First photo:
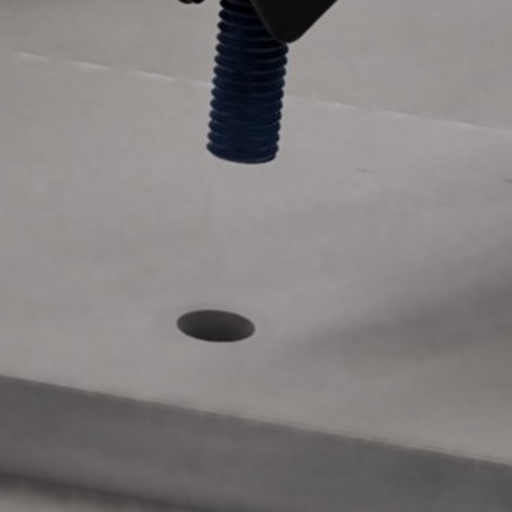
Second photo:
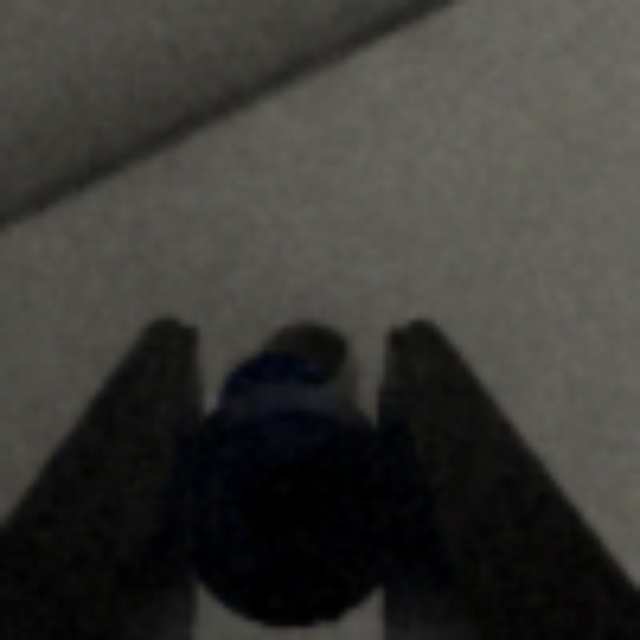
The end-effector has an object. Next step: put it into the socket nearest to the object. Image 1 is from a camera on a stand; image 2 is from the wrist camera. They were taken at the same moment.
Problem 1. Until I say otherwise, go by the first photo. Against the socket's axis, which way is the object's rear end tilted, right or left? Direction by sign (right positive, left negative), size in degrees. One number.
1

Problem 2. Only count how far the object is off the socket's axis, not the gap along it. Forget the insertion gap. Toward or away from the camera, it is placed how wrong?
Too much toward the camera
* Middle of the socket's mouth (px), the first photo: (216, 325)
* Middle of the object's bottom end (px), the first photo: (241, 153)
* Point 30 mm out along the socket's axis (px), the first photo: (236, 82)
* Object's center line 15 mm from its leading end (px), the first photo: (254, 26)
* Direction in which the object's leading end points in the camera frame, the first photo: [-0.10, 0.91, 0.41]
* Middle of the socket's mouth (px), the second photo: (306, 375)
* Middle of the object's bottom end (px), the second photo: (274, 405)
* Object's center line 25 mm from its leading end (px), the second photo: (287, 498)
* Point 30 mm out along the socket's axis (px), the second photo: (329, 459)
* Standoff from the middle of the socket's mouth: 23.1 mm
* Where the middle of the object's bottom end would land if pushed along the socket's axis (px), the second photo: (264, 348)
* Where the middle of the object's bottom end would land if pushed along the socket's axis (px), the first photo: (225, 340)
